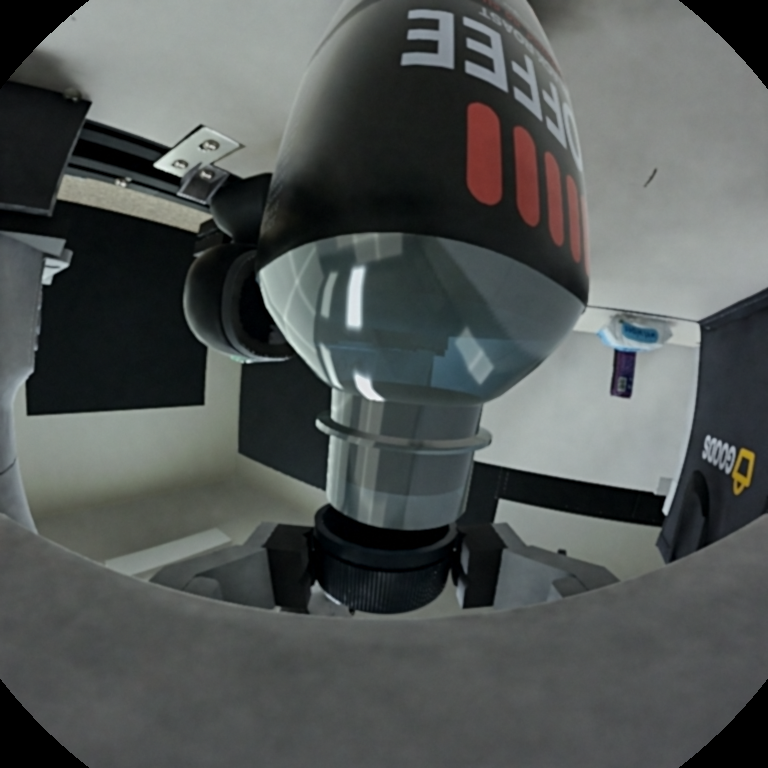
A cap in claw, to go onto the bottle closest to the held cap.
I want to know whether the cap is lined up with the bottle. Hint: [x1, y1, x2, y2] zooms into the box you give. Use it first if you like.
[290, 380, 540, 630]
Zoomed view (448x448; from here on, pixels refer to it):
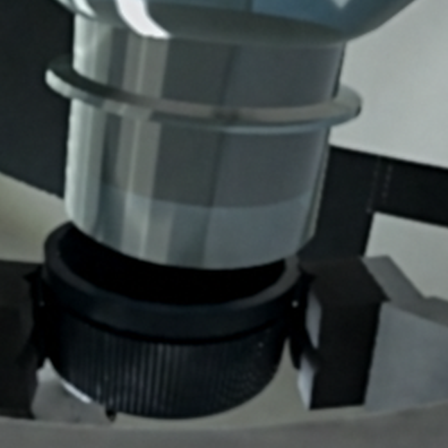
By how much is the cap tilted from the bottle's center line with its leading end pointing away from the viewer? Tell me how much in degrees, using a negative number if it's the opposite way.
4
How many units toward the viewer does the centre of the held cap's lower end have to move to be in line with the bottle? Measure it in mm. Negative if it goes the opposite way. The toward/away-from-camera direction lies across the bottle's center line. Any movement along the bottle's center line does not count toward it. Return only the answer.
9.5
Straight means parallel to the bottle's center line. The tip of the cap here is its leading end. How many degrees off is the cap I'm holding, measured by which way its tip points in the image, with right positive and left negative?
-2°
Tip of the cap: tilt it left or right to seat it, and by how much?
Right by 2°
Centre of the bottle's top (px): [190, 207]
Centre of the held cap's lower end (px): [172, 250]
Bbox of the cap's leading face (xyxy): [43, 207, 300, 313]
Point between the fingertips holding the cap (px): [169, 300]
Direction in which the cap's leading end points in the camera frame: [0.08, -1.00, -0.01]
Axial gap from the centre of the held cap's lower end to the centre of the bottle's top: 11.7 mm
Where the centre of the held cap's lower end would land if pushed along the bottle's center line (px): [180, 180]
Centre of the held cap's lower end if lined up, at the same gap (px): [180, 282]
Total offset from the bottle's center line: 9.7 mm
